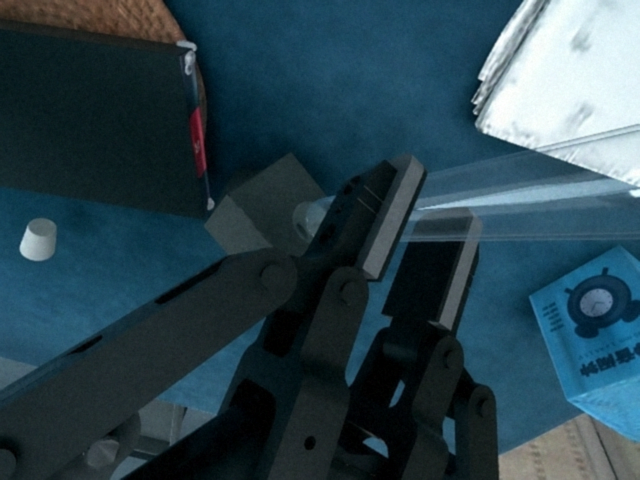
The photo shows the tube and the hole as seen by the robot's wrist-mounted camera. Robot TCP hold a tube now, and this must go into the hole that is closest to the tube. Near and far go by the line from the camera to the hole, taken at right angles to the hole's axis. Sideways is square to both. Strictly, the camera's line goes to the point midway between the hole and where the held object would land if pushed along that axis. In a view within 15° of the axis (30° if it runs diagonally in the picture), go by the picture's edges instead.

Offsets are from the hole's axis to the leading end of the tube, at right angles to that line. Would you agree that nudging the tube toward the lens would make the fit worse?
Yes

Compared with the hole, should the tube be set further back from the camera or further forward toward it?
Further back

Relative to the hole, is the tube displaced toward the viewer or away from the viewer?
Toward the viewer

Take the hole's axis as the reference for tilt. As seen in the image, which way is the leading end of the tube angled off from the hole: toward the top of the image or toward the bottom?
top

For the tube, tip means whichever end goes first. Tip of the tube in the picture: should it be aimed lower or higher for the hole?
lower

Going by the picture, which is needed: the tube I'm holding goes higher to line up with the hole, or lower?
higher

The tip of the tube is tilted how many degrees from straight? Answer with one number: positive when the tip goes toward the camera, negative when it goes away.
-14.2°

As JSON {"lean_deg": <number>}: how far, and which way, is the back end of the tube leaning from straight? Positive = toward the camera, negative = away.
{"lean_deg": 14.2}

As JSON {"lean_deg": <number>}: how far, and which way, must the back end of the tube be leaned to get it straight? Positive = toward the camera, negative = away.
{"lean_deg": -14.2}
